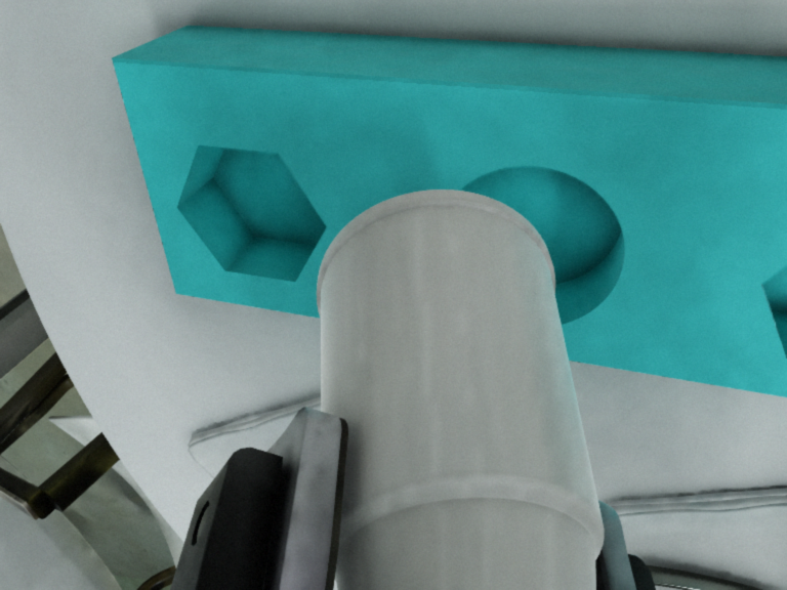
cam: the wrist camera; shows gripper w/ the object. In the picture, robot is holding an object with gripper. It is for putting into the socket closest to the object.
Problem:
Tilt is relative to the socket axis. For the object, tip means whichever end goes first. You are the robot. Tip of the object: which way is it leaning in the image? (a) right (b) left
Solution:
b

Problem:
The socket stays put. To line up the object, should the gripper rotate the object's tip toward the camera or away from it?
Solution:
Rotate the tip 1.5° away from the camera.

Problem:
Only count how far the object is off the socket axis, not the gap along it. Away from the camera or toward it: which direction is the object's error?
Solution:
Toward the camera.

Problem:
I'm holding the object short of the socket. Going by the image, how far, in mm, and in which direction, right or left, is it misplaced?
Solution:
16.4 mm, left
